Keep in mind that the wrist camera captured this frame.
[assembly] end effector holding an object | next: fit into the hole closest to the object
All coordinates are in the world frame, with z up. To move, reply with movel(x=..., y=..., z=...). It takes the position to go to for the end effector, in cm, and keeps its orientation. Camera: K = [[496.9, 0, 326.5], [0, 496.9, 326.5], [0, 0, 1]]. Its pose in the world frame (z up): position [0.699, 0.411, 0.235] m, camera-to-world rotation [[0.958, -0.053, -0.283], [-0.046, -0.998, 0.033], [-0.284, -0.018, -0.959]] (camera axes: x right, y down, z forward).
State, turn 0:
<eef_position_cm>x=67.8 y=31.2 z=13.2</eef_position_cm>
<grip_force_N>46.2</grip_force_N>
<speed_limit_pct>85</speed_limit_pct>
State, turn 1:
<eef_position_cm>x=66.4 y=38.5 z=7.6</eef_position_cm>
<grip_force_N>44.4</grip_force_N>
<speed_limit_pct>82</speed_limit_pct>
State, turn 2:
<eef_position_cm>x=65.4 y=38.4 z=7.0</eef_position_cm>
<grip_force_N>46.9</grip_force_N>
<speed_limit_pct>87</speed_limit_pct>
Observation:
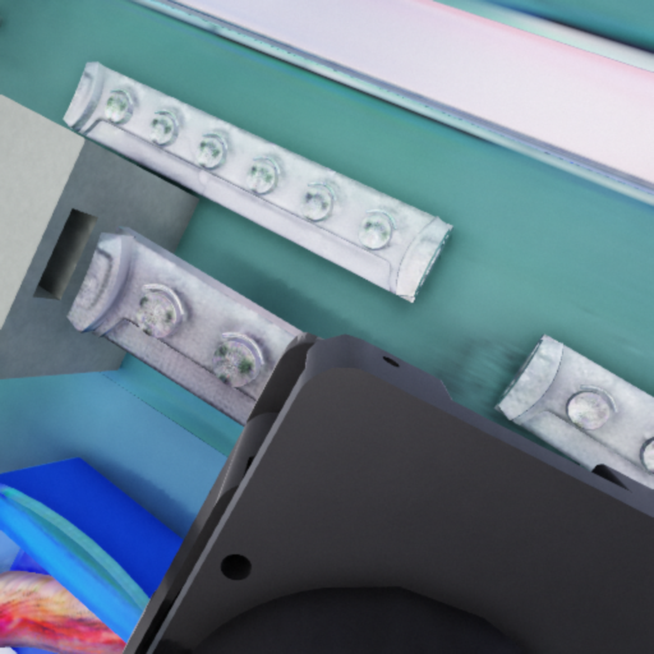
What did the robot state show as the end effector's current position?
x=65.4 y=38.4 z=7.0

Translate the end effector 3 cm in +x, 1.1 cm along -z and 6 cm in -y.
movel(x=68.4, y=32.4, z=5.9)

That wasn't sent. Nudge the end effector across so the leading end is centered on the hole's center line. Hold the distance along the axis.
movel(x=65.1, y=37.9, z=5.1)

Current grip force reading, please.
46.9 N

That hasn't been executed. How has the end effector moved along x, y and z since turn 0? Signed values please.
x=-2.4 y=7.2 z=-6.2
